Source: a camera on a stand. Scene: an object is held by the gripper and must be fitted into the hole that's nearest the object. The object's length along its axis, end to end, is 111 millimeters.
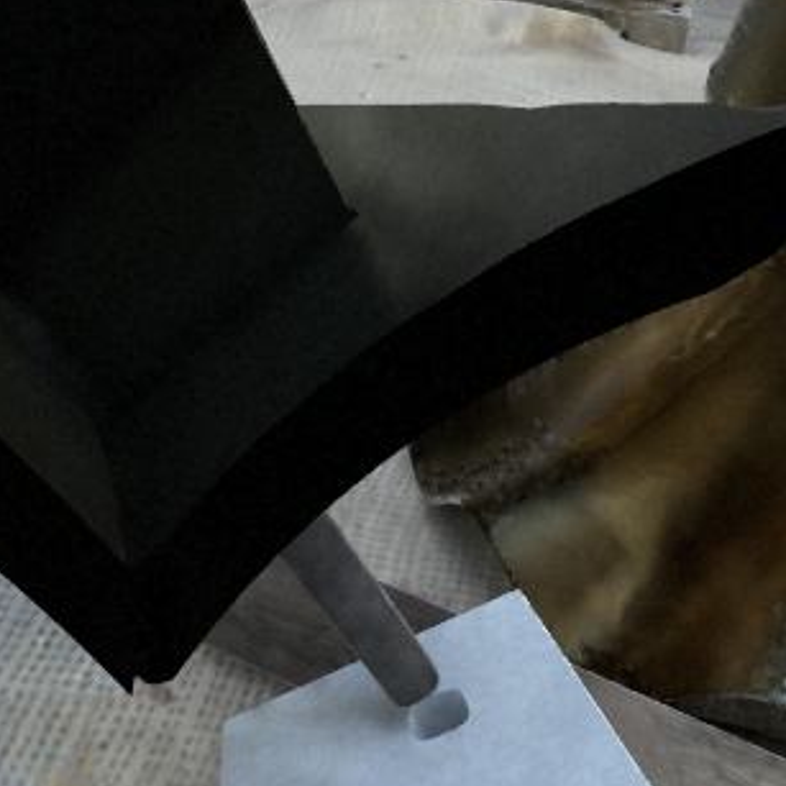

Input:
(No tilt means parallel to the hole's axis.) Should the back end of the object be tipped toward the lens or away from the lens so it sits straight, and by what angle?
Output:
Toward the lens, 12°
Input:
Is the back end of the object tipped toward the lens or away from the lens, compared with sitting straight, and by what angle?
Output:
Away from the lens, 12°
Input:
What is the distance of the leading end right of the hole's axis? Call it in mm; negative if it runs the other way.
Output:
-0.8
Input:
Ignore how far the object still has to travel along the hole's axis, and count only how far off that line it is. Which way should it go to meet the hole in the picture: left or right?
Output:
Right
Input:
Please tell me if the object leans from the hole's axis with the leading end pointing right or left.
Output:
right
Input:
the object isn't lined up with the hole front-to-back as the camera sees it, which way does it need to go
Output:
forward, toward the camera
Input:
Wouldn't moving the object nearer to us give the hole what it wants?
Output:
Yes
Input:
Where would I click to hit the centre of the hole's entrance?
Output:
[438, 714]
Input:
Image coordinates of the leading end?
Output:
[419, 690]
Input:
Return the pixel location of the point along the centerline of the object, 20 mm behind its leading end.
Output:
[325, 562]
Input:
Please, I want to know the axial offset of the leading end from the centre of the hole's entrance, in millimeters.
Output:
3.7 mm
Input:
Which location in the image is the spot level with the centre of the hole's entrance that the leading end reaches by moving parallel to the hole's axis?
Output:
[429, 709]
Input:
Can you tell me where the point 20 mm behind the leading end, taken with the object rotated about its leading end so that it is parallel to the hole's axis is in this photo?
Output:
[352, 558]
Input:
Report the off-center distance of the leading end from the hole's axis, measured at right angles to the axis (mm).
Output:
1.9 mm
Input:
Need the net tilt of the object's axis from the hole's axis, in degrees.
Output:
15°
